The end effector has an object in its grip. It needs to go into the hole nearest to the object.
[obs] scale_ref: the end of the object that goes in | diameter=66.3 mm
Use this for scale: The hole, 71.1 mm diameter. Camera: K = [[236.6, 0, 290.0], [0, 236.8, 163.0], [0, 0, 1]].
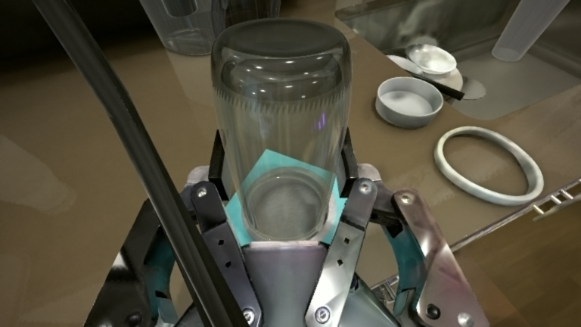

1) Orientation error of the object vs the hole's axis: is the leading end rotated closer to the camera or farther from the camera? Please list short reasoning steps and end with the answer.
If it were straight, the object would be seen about 26° from end-on
It's seen about 35° from end-on
Its upper end leans 35 - 26 = 9° farther from the camera, so its leading end points closer to the camera
Answer: Closer
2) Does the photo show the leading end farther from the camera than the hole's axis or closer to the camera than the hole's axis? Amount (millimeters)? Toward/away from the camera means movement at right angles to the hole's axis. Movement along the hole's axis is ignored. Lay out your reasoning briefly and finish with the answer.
Leading end at (285, 206), hole at (288, 204)
Gap along the axis ≈ 19.3 mm
Pushed straight in, it lands at (286, 216)
Its miss has a component of 11.2 px closer to the camera
Scale that way ≈ 1.05 px/mm
Offset = 11.2 / 1.05 = 10.7 mm
Answer: 10.7 mm closer
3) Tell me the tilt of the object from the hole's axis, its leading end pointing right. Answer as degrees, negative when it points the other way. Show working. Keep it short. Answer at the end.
Leading end at (285, 206)
50 mm back along its center line: (284, 162)
If it were straight, that would be at (279, 171)
The difference has a component of 6.3 px right
At about 1.57 px/mm, that's 6.3 / 1.57 = 4.0 mm
Its upper end leans asin(4.0 / 50) = 5° that way, so its leading end points left
Answer: -5
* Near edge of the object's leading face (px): (290, 244)
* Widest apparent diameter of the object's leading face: 81 px
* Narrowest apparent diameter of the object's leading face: 68 px
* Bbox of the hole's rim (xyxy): [248, 171, 328, 245]
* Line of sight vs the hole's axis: 27 degrees
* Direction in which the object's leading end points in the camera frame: [-0.01, 0.71, 0.71]
